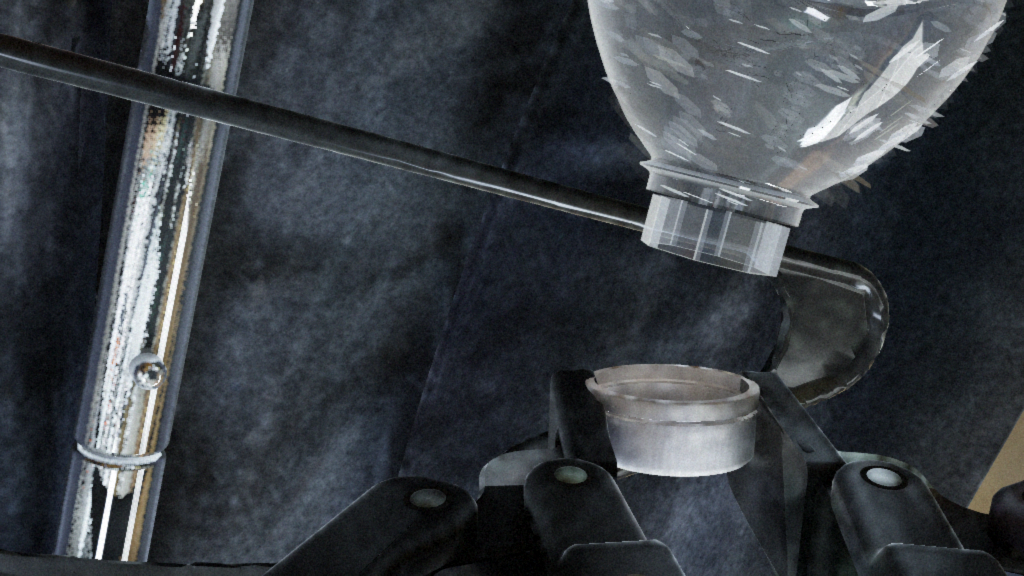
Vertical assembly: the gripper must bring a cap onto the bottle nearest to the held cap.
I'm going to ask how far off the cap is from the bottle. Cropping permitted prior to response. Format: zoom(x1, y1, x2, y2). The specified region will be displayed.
zoom(500, 140, 870, 510)
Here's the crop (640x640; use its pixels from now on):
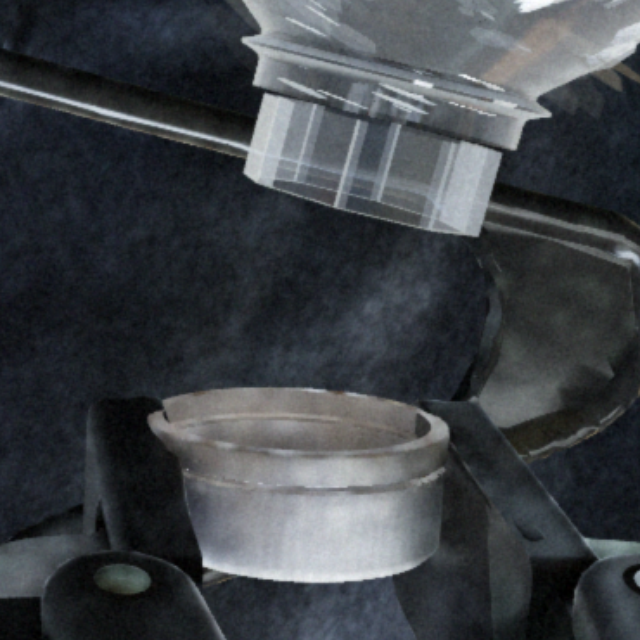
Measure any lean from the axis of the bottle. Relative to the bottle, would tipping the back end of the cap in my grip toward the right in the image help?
No
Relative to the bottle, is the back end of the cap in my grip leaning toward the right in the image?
Yes
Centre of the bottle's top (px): (358, 204)
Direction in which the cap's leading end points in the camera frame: [0.01, -0.99, -0.13]
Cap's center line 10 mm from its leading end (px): (291, 520)
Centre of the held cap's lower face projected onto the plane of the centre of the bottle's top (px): (353, 207)
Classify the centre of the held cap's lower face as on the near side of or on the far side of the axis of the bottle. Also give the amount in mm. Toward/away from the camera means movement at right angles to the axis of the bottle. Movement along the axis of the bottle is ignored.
Unclear from this view: probably between 10.0 mm to the near side and 0.0 mm. A closer look or another angle would help.
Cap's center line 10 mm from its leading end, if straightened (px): (268, 516)
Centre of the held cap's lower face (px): (295, 418)
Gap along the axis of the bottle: 20.8 mm
